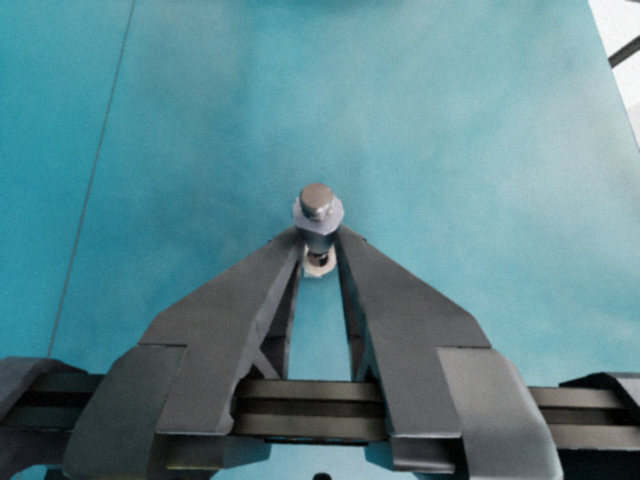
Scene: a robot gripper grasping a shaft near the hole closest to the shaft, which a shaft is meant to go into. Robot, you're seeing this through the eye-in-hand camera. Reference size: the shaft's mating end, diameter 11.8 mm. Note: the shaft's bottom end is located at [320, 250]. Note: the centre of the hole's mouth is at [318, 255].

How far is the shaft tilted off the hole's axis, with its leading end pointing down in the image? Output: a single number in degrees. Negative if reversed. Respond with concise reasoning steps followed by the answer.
Leading end at [320, 250]
50 mm back along its center line: [317, 217]
If it were straight, that would be at [333, 230]
The difference has a component of 13.2 px up in the image
At about 2.4 px/mm, that's 13.2 / 2.4 = 5.5 mm
Its back end leans asin(5.5 / 50) = 6° that way, so its leading end points down in the image
Final answer: 6

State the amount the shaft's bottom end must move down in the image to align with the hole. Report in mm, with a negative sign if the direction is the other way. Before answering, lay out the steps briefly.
Leading end at [320, 250], hole at [318, 255]
Gap along the axis ≈ 7.1 mm
Pushed straight in, it lands at [319, 251]
Its miss has a component of 3.7 px up in the image
Scale that way ≈ 1.5 px/mm
Offset = 3.7 / 1.5 = 2.5 mm
Final answer: 2.5

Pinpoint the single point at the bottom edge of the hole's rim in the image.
[318, 267]

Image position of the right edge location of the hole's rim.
[330, 255]

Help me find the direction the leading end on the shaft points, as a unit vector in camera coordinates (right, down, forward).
[0.02, 0.31, 0.95]

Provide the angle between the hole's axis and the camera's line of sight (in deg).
10
